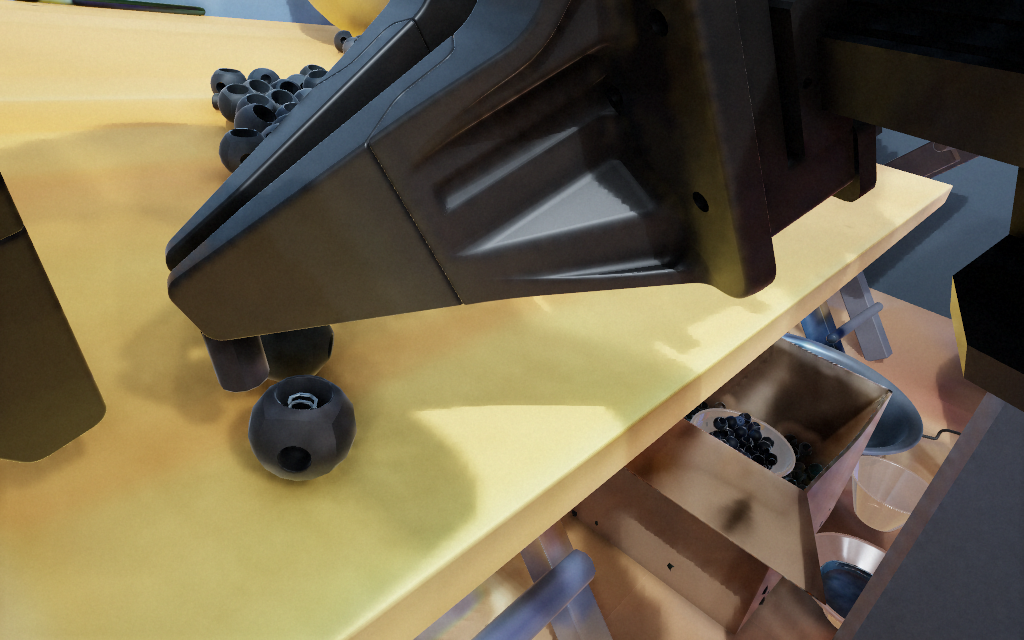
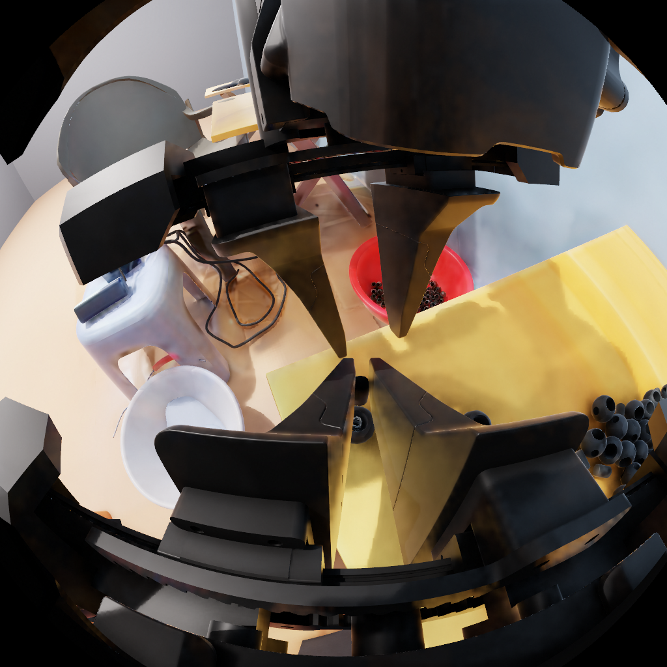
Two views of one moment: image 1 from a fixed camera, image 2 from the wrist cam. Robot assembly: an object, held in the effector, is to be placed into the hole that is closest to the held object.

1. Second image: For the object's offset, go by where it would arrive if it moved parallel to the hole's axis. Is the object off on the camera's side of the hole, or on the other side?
the other side
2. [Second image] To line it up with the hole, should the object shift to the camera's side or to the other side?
the camera's side
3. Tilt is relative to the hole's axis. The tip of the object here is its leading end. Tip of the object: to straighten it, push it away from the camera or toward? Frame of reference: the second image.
Away
